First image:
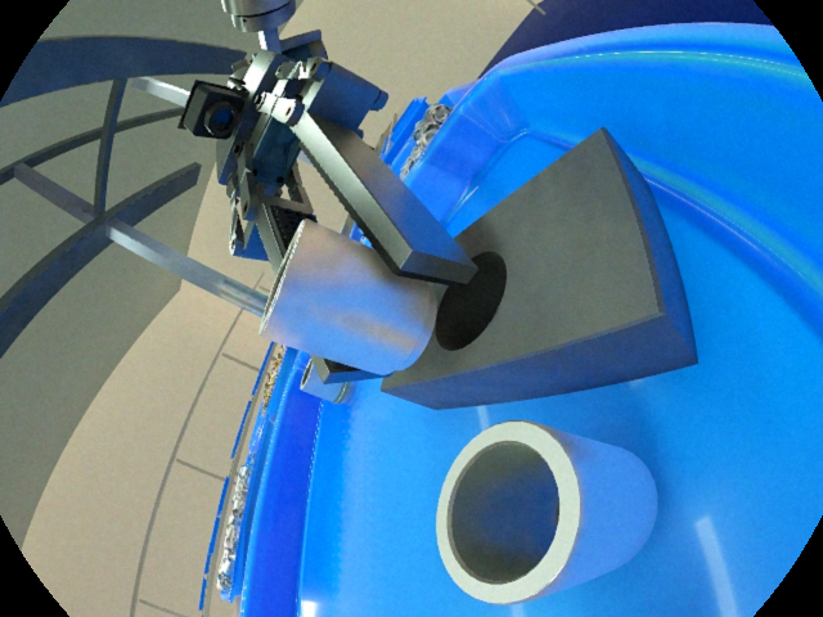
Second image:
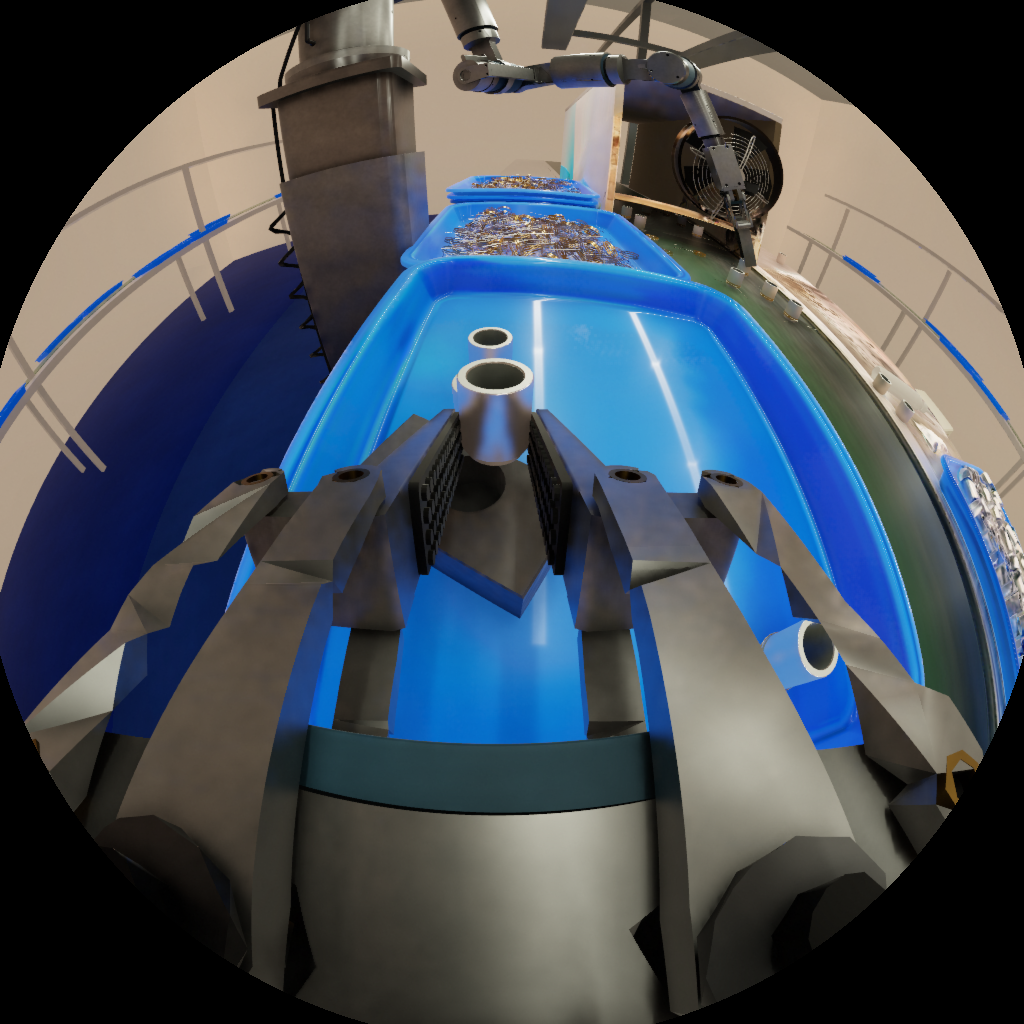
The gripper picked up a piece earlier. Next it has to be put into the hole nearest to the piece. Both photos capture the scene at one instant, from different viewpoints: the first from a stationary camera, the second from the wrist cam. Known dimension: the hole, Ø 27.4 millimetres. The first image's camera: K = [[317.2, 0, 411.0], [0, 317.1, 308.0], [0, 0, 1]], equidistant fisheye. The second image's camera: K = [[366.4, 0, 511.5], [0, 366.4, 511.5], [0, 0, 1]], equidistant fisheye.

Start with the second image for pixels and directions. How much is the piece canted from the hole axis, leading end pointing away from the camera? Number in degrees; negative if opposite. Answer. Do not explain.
-6.9
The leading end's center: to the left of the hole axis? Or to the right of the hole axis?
Right
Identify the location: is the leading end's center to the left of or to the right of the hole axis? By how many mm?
Right, 10.3 mm
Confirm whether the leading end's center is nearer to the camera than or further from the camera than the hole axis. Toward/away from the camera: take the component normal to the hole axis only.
Further
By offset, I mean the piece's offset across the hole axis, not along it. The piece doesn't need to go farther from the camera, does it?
No, it doesn't.
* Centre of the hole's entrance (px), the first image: (467, 299)
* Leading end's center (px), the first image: (409, 326)
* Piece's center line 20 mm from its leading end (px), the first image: (328, 295)
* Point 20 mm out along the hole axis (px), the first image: (399, 261)
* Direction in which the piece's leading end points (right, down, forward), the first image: [0.82, 0.34, 0.46]
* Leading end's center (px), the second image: (495, 447)
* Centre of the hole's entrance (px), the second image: (470, 482)
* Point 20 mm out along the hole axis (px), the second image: (466, 446)
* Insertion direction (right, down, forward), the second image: [-0.03, 0.54, 0.84]
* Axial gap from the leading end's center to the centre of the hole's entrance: 11.7 mm
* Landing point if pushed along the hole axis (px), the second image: (495, 467)
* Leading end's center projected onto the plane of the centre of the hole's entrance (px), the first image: (449, 344)
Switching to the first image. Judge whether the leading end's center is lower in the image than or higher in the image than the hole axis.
Lower
